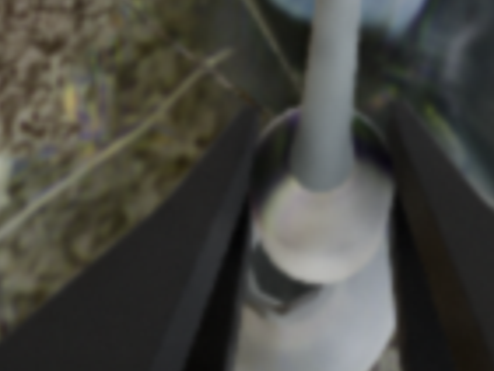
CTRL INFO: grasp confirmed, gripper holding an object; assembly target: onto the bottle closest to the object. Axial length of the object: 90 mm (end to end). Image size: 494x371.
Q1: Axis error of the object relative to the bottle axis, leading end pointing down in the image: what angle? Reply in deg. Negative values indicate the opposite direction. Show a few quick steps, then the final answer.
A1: Leading end at (321, 208)
50 mm back along its center line: (322, 76)
If it were straight, that would be at (317, 154)
The difference has a component of 80.5 px up in the image
At about 8.13 px/mm, that's 80.5 / 8.13 = 9.9 mm
Its rear end leans asin(9.9 / 50) = 11° that way, so its leading end points down in the image
Answer: 11
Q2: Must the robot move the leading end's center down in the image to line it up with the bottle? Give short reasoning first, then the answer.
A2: Leading end at (321, 208), bottle at (283, 256)
Gap along the axis ≈ 12.4 mm
Pushed straight on, it lands at (321, 216)
Its miss has a component of 40.3 px up in the image
Scale that way ≈ 5.48 px/mm
Offset = 40.3 / 5.48 = 7.4 mm
Answer: yes
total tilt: 11°
